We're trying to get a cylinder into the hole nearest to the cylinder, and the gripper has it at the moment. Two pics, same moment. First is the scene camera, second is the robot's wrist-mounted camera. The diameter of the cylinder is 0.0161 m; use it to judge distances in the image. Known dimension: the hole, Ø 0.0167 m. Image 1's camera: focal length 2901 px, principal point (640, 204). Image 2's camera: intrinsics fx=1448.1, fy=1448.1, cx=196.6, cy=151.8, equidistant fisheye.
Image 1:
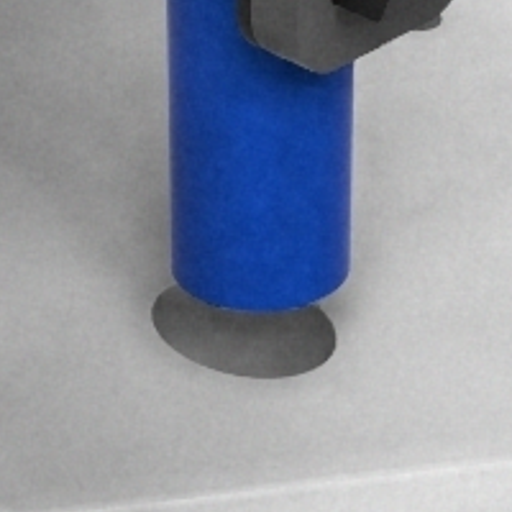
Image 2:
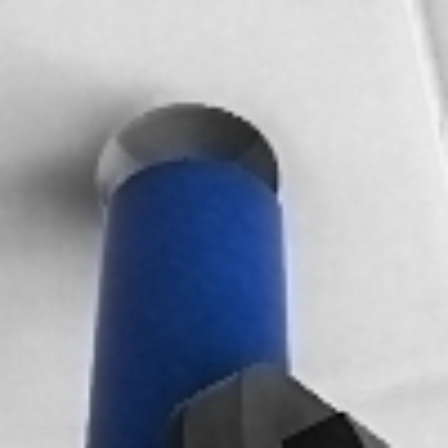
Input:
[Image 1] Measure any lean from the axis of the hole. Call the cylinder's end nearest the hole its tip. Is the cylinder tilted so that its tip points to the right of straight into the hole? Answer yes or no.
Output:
yes

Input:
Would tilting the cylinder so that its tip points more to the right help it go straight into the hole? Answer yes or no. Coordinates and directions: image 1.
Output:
no

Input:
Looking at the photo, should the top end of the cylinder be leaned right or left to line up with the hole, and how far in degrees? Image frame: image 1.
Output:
Right, 10°
